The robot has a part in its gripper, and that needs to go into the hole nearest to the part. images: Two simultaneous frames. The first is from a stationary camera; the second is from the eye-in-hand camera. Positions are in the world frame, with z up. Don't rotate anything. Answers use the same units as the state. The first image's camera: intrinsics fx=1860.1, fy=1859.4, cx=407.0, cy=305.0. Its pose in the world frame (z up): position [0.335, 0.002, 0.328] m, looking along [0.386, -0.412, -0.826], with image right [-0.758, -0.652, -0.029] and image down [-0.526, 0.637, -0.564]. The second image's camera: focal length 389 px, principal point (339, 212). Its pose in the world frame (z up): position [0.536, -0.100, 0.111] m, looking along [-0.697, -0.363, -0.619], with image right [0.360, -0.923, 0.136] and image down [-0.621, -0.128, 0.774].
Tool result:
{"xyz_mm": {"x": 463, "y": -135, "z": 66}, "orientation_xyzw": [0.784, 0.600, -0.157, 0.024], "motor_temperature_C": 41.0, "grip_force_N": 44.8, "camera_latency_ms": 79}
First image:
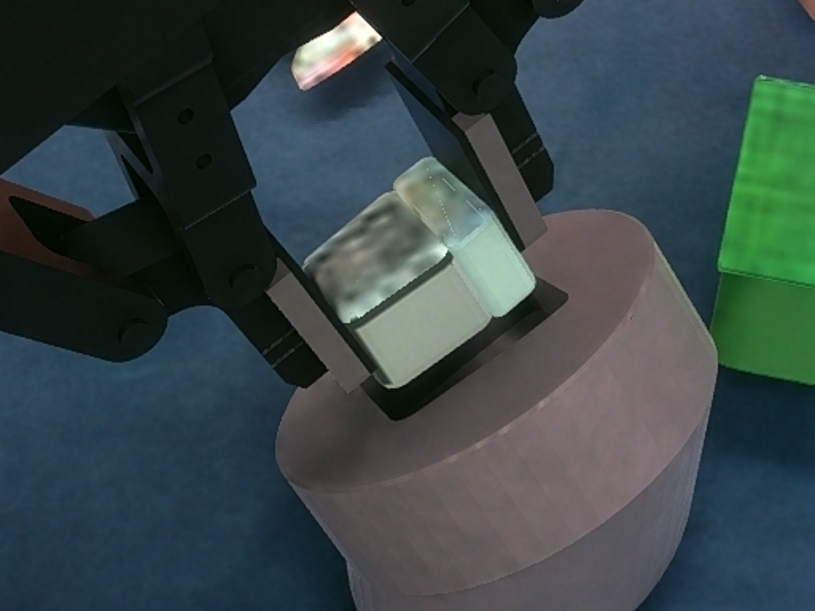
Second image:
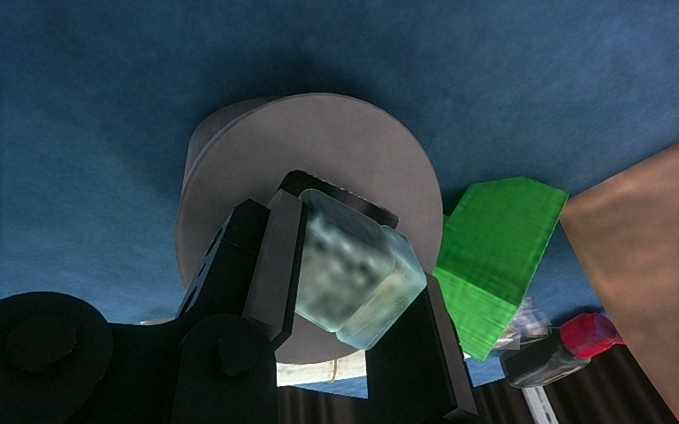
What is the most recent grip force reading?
44.8 N
